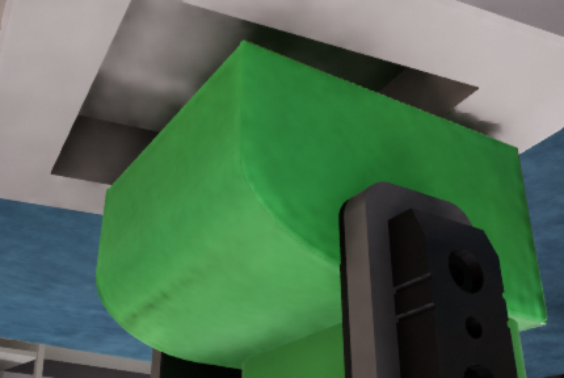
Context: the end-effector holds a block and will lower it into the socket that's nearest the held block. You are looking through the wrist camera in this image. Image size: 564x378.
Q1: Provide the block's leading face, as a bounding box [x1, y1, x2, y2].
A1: [105, 38, 518, 248]

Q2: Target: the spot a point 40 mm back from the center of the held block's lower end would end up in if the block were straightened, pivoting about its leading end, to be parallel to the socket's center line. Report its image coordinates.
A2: [307, 358]

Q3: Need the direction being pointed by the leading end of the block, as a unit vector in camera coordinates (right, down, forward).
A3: [0.03, -0.89, 0.46]

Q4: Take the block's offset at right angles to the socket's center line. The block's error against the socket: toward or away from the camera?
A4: Away

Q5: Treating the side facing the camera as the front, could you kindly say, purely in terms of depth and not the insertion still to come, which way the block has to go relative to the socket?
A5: Toward the front

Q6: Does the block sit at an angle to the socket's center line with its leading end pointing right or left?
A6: right

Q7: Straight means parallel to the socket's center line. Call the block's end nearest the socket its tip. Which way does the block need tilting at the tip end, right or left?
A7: Left

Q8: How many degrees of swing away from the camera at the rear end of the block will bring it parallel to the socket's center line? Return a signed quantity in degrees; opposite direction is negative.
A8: 1

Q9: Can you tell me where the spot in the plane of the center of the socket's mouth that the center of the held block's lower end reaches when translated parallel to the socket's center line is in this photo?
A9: [295, 156]

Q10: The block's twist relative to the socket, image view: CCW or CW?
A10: CW

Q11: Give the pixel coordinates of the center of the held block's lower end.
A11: [296, 169]

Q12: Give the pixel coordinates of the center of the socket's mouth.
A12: [242, 135]

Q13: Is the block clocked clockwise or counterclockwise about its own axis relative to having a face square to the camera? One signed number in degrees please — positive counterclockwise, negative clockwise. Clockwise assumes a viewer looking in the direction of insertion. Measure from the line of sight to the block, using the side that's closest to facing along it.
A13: -34
